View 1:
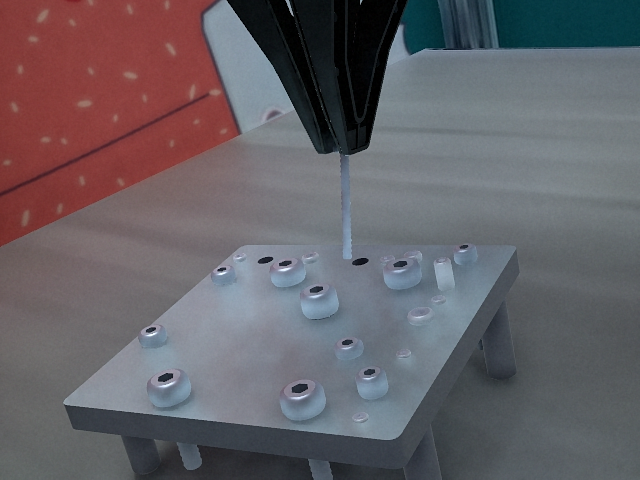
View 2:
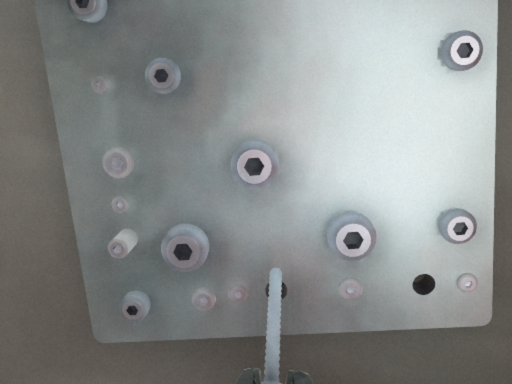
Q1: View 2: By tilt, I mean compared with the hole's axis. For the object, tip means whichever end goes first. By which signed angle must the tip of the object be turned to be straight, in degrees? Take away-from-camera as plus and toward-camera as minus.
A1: +18°
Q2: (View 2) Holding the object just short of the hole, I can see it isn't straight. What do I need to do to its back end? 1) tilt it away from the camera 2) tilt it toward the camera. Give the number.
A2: 2
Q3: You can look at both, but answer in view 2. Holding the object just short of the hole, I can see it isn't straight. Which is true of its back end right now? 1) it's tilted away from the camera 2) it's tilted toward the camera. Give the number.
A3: 1
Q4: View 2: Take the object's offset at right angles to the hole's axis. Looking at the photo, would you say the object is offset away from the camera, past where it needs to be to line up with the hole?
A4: No
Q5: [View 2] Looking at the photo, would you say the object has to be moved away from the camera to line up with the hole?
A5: Yes
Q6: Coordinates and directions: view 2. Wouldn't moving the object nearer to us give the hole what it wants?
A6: No
